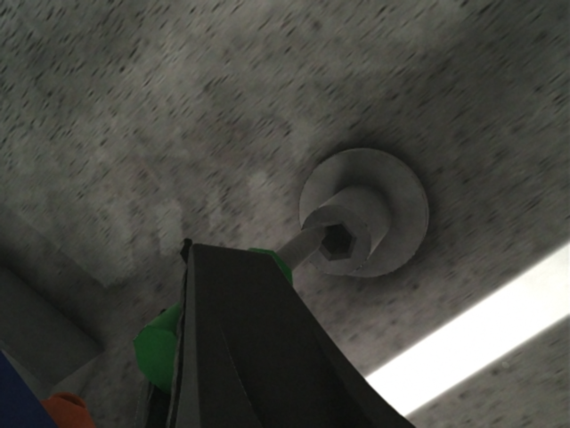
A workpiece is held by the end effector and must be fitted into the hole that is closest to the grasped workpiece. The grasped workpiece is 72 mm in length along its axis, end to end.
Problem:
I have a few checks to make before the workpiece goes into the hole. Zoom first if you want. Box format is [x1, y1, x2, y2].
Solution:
[270, 160, 390, 280]
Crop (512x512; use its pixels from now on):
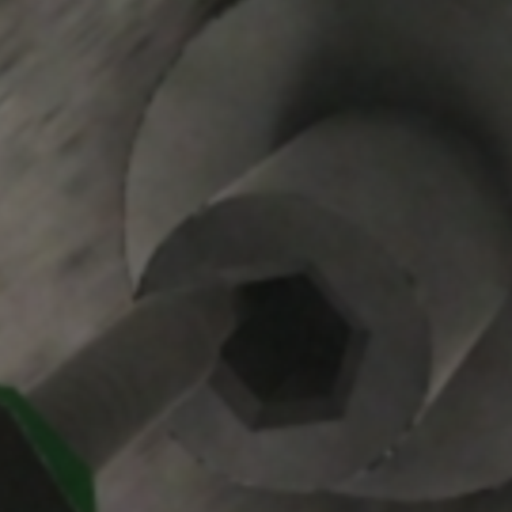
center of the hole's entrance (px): (278, 345)
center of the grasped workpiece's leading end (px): (215, 302)
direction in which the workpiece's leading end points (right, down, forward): [0.48, -0.35, 0.80]
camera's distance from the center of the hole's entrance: 18.7 cm
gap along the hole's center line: 4 mm
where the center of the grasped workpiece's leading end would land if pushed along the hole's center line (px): (232, 287)
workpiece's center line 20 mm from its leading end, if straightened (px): (125, 381)
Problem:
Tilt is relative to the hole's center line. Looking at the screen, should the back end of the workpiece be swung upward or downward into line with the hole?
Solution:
upward
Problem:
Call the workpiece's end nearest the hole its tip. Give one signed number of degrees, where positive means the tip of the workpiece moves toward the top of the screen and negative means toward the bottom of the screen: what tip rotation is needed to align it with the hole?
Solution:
-9
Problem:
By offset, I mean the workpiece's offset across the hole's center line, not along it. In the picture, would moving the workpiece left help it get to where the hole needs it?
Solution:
No
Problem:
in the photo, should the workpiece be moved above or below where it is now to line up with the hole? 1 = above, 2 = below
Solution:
2
